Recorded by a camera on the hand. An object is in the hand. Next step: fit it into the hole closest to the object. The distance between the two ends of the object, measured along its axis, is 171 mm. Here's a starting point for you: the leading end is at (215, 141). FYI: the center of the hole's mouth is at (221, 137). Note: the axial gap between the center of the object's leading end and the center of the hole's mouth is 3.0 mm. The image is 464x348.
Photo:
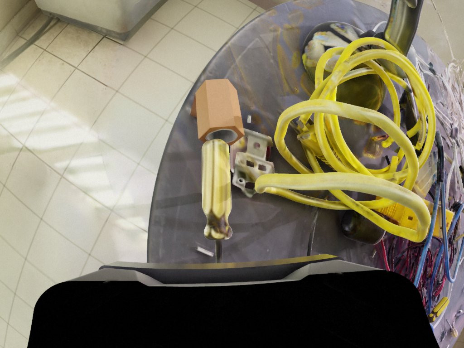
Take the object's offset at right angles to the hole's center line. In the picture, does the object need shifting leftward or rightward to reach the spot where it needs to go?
It needs shifting rightward.

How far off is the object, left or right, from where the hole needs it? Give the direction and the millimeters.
5 mm left

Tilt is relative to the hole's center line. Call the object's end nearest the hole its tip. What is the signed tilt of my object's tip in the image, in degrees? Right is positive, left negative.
4°

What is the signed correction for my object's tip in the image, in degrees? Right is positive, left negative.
-4°

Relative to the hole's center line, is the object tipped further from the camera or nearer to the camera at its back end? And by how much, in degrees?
further, 1°

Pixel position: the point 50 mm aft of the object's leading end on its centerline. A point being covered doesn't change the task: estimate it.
(217, 215)

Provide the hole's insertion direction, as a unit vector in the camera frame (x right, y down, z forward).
[-0.13, -0.93, 0.33]

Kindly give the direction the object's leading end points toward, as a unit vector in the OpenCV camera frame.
[-0.05, -0.95, 0.32]
